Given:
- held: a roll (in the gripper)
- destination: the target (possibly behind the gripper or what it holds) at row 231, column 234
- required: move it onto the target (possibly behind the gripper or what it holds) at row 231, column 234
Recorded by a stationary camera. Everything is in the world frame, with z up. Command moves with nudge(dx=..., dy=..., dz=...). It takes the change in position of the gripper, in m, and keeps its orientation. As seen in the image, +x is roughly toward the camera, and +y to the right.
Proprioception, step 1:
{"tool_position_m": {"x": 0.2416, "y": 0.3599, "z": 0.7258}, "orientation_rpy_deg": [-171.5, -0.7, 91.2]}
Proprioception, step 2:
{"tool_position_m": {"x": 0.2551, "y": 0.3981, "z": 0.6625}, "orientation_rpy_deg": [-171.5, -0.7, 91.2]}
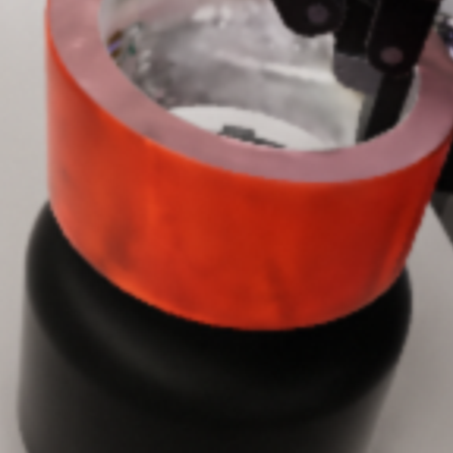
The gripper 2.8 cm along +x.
nudge(dx=0.0280, dy=0.0000, dz=0.0000)
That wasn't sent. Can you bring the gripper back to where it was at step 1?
nudge(dx=-0.0135, dy=-0.0382, dz=0.0633)
